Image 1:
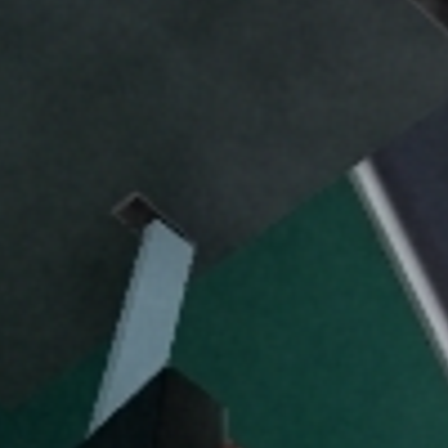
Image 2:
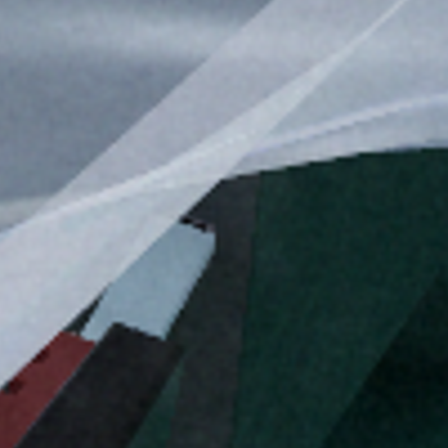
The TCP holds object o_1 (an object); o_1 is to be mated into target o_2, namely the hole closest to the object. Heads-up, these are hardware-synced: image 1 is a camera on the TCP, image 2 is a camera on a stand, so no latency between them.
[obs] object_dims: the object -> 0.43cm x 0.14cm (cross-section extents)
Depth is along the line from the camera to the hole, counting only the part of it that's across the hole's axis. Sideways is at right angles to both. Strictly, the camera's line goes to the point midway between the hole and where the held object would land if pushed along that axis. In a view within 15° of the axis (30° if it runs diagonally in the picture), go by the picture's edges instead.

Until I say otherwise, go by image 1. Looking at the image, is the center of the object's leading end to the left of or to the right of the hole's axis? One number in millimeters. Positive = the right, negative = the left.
2

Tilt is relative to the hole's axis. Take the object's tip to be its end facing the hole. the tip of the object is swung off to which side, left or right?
left

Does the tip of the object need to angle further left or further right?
Further right
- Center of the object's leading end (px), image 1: (170, 237)
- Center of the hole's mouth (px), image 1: (153, 227)
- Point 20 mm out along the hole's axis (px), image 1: (73, 423)
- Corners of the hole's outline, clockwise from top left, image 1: (116, 213), (138, 196), (190, 241), (168, 257)
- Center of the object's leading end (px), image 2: (182, 231)
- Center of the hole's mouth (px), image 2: (161, 227)
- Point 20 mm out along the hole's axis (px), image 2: (16, 429)
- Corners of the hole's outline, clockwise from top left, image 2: (119, 192), (206, 227), (203, 263), (116, 228)
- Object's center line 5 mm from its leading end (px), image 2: (153, 282)
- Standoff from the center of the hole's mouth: 0 mm
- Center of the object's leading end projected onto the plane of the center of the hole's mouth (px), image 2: (184, 229)
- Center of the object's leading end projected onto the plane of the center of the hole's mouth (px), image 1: (171, 235)

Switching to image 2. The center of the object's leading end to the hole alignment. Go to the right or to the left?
Left

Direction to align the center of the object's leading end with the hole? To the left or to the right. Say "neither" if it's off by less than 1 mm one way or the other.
Left
